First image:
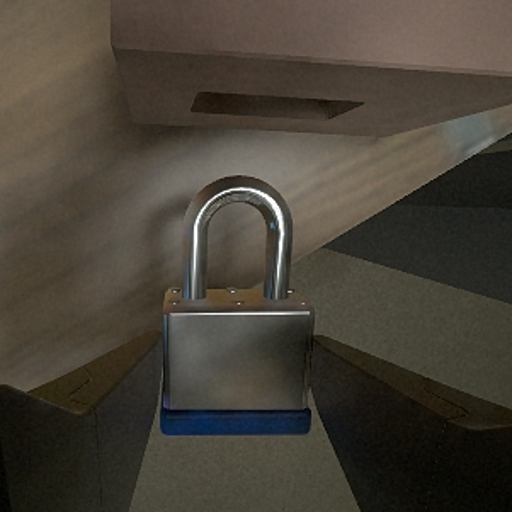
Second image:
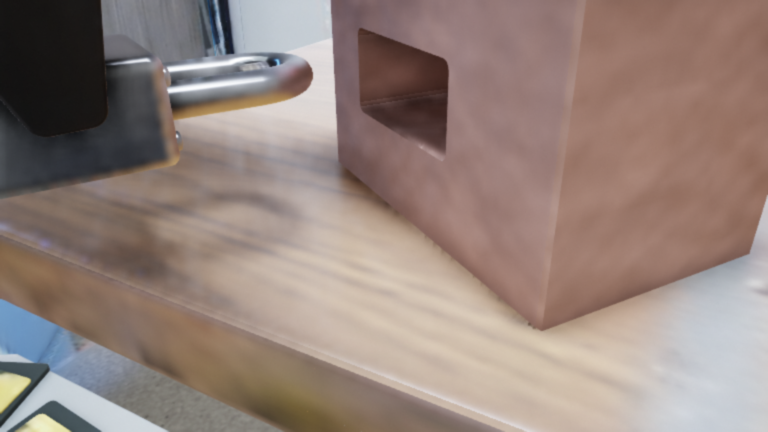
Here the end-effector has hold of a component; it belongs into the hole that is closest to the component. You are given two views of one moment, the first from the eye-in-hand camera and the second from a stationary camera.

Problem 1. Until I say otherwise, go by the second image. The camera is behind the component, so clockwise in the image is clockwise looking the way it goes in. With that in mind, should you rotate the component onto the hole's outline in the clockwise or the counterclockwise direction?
Rotate it in the clockwise direction.

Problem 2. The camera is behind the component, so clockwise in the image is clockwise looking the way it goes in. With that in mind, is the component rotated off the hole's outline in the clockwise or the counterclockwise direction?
It's rotated off in the counterclockwise direction.

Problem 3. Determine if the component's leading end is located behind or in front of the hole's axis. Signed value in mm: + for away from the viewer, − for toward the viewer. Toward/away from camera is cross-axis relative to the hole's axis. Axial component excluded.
6.7

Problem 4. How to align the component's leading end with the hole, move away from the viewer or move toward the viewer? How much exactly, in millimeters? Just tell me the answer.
Toward, 6.7 mm

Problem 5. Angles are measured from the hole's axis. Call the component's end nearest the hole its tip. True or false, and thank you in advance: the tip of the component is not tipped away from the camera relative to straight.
False

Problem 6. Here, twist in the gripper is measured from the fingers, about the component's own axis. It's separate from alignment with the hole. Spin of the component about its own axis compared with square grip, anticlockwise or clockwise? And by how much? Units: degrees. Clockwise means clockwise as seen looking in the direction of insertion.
Clockwise, 4 degrees

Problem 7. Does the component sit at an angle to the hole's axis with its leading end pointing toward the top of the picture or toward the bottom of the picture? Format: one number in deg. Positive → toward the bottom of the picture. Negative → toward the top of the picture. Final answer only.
-1

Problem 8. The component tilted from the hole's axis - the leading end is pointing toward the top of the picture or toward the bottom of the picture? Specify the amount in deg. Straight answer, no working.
Up, 1 degree
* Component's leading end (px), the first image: (239, 175)
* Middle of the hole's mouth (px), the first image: (270, 107)
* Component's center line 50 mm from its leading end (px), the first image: (232, 352)
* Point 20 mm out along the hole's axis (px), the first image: (264, 184)
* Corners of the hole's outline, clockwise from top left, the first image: (197, 91), (368, 102), (327, 120), (189, 112)
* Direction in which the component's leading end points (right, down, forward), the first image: [0.00, -0.98, -0.21]
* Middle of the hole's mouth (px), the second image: (397, 89)
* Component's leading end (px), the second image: (307, 69)
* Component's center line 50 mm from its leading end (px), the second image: (58, 104)
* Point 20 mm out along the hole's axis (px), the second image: (314, 101)
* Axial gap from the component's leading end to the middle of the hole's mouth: 18.1 mm
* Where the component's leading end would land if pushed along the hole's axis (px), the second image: (380, 59)
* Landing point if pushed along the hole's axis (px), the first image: (244, 100)

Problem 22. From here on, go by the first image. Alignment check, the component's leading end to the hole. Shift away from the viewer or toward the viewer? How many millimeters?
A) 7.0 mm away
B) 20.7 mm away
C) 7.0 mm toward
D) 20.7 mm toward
A

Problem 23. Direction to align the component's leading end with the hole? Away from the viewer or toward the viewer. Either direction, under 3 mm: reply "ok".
Away
